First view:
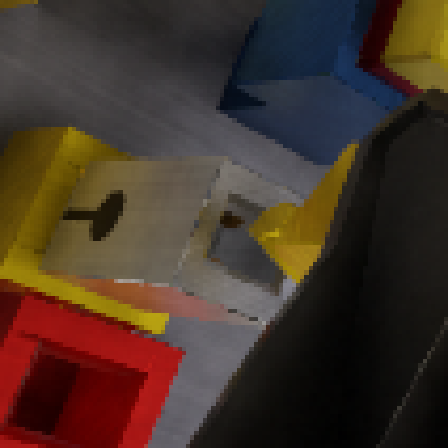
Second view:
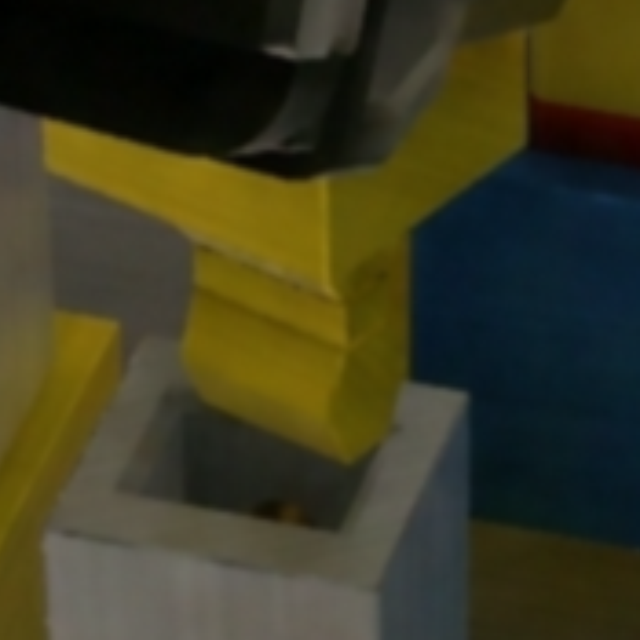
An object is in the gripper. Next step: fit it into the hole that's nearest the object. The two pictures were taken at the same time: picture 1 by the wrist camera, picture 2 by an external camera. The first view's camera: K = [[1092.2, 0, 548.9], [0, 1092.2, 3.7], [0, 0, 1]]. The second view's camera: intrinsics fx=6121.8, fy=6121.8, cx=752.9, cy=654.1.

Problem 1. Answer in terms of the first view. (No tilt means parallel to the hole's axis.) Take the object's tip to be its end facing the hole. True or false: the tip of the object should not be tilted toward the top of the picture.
False
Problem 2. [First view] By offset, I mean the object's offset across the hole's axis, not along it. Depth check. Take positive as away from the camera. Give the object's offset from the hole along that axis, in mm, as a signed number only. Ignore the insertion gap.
+2.3
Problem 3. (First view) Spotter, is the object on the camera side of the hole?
No
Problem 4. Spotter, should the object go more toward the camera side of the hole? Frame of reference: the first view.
Yes
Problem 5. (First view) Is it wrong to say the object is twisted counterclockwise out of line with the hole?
Yes
